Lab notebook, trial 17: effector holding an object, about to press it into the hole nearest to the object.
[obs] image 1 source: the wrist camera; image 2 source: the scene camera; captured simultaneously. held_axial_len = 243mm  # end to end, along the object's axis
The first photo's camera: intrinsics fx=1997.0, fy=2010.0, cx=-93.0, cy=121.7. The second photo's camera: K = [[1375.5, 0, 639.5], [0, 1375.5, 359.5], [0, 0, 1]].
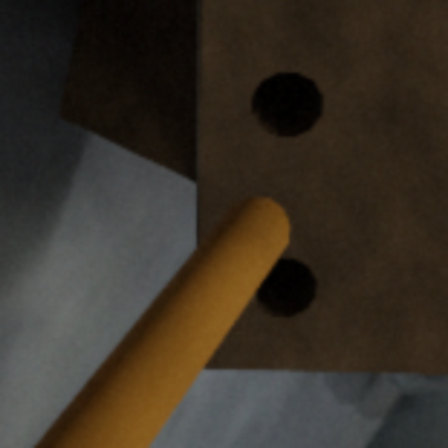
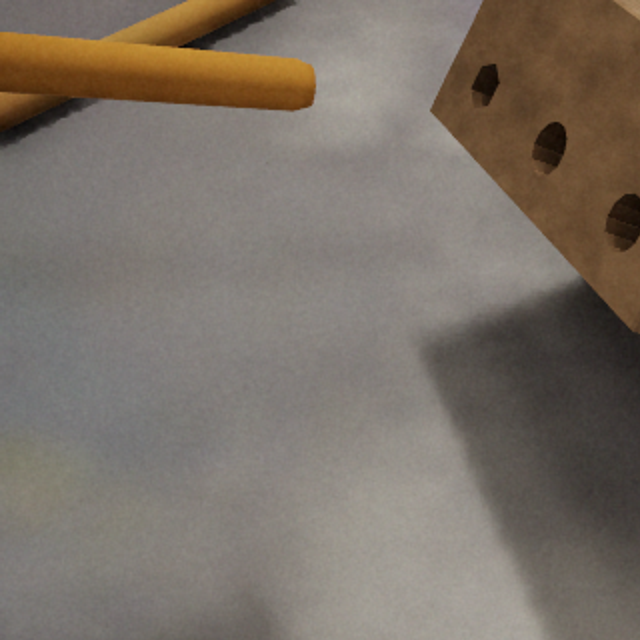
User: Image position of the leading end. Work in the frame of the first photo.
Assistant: (261, 222)

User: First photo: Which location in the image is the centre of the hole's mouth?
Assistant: (287, 104)

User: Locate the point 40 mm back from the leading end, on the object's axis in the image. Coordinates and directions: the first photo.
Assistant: (126, 403)

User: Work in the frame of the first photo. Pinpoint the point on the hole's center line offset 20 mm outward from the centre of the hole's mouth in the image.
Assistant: (295, 181)

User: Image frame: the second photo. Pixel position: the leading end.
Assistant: (310, 86)

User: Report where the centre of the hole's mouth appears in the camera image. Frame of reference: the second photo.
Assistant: (549, 148)

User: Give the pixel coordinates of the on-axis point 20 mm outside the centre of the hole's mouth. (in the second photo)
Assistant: (429, 103)

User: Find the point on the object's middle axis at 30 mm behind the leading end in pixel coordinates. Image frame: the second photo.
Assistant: (53, 66)

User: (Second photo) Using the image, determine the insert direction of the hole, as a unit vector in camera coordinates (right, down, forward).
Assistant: [0.74, 0.20, 0.64]

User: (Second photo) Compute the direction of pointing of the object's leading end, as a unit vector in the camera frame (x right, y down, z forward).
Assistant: [0.88, -0.02, 0.47]

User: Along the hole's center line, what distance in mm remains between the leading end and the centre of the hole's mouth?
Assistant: 34.8 mm

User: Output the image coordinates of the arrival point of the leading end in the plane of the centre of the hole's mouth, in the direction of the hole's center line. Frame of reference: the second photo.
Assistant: (528, 165)

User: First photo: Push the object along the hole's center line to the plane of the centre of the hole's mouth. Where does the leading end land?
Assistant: (251, 83)

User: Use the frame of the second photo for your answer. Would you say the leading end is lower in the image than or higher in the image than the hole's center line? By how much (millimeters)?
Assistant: lower, 3.2 mm

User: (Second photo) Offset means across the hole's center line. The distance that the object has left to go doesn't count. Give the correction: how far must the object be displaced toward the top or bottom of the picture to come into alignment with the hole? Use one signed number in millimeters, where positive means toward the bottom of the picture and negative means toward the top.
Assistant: -3.2 mm

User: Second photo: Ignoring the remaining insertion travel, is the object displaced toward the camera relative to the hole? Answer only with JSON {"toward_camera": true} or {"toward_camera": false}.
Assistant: {"toward_camera": false}

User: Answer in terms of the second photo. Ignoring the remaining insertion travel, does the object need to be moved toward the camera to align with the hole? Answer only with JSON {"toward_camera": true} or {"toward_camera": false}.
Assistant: {"toward_camera": true}

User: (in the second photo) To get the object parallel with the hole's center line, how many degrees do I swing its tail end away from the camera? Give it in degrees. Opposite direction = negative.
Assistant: -9

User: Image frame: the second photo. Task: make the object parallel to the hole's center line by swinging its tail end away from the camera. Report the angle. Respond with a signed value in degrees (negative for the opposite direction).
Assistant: -9

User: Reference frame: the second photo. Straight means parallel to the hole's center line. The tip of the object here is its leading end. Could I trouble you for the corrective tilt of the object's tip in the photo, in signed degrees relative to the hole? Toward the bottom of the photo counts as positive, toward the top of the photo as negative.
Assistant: +15°

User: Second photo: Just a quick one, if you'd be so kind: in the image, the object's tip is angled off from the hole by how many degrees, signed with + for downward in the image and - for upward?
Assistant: -15°

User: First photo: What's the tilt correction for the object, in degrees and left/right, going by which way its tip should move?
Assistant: 16° left

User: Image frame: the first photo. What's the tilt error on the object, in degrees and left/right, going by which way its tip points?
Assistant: 16° right
